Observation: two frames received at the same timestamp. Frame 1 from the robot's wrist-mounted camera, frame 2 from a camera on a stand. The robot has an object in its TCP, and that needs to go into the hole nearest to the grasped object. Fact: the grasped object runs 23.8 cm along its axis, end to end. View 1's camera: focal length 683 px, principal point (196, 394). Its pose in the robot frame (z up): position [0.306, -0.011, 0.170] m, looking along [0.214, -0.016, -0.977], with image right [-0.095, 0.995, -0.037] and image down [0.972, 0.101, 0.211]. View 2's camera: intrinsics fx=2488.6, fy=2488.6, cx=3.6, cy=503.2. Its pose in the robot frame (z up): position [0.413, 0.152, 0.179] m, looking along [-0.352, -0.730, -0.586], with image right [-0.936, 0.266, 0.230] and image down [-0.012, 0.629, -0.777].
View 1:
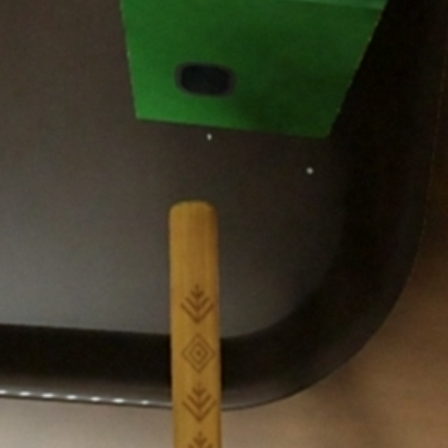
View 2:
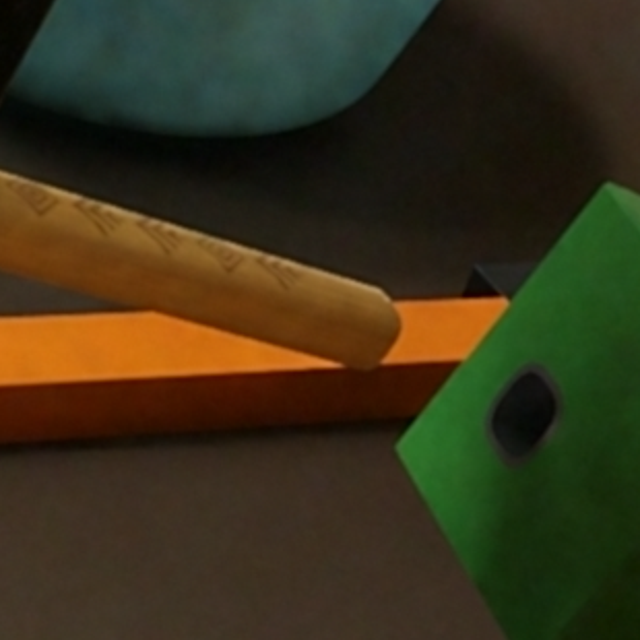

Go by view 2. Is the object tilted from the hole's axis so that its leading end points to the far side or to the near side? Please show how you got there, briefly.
If it were straight, the object would be seen about 52° from end-on
It's seen about 46° from end-on
Its back end leans 52 - 46 = 6° to the near side, so its leading end points to the far side
Answer: Far side
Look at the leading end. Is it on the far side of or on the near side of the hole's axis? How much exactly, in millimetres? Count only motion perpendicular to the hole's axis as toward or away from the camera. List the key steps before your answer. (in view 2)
View 2: leading end at (377, 332), hole at (523, 415)
View 1: leading end at (193, 207), hole at (205, 80)
Let g be the gap along the axis, d the offset away from view 2's camera, and s the offset downward in view 2
s ≈ -2.5 mm
In view 2 it looks 15.1 mm out along the axis: 0.75 g + 0.66 d = 15.1
In view 1 it looks 0.2 mm across the axis (right is positive): -0.89 d + 0.46 s = 0.2
Solving: g = 21.5 mm, d = -1.5 mm
Answer: Near side, 1.5 mm
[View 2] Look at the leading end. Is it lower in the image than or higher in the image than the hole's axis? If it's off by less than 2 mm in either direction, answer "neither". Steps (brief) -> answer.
Leading end at (377, 332), hole at (523, 415)
Gap along the axis ≈ 21.5 mm
Pushed straight in, it lands at (542, 394)
Its miss has a component of 25.8 px toward the top of the picture
Scale that way ≈ 10.37 px/mm
Offset = 25.8 / 10.37 = 2.5 mm
Answer: Higher
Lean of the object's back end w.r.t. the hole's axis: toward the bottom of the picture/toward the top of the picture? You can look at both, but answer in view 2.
Down
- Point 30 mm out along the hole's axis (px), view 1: (185, 268)
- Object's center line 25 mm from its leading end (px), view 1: (196, 375)
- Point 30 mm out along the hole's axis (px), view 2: (288, 327)
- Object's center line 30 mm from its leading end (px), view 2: (131, 259)
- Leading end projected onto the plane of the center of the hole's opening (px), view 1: (207, 70)
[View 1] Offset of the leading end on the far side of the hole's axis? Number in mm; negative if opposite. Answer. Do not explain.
-2.9
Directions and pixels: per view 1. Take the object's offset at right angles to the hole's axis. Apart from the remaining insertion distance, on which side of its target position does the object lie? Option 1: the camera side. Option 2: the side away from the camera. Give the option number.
1
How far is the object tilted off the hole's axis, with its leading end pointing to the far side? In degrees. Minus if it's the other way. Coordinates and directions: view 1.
0
